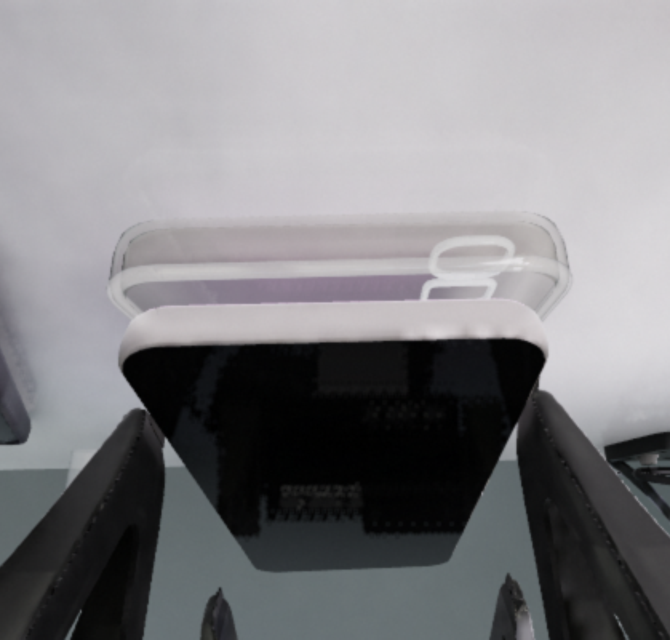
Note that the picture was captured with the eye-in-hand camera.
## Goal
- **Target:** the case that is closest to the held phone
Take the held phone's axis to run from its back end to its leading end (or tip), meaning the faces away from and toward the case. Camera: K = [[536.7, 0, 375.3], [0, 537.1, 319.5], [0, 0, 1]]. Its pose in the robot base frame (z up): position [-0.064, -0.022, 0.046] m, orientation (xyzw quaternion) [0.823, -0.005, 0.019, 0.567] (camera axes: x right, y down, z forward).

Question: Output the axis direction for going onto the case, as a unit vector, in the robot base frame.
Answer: [0.00, 0.00, -1.00]
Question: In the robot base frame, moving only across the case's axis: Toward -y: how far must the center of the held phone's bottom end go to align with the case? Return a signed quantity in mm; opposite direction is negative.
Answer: -3.9
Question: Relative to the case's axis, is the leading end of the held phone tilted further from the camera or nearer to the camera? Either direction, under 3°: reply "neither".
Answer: Further
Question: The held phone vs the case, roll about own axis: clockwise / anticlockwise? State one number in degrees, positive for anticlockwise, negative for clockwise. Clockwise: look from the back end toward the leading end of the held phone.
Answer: -1
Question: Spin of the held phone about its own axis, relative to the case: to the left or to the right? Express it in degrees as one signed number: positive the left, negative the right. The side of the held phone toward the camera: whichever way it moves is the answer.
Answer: -1
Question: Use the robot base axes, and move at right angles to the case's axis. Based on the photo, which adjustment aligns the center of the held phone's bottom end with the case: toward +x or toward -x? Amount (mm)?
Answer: +x, 2.0 mm
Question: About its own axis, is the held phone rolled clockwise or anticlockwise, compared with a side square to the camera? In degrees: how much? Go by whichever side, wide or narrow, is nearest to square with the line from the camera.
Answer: Anticlockwise, 1°
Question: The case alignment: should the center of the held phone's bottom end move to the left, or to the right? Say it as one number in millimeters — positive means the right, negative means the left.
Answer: 1.9
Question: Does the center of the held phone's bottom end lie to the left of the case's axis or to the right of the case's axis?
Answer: Left
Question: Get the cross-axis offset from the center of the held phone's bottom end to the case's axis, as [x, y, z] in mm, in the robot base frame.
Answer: [2.0, 3.9, 0.0]
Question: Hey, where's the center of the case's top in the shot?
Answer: [353, 391]
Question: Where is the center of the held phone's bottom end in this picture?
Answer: [347, 469]
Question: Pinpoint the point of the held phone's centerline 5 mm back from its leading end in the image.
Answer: [347, 488]
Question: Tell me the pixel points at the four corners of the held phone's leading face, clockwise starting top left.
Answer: [115, 300], [547, 291], [444, 540], [259, 547]
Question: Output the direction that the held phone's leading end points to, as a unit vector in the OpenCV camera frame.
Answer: [-0.04, -0.79, 0.61]
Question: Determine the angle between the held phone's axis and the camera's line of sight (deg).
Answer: 68°
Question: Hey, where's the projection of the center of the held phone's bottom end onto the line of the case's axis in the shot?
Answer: [354, 468]
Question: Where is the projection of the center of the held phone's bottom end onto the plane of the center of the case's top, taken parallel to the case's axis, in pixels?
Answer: [346, 395]
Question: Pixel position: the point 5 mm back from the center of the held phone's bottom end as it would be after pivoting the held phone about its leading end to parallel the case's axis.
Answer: [347, 489]
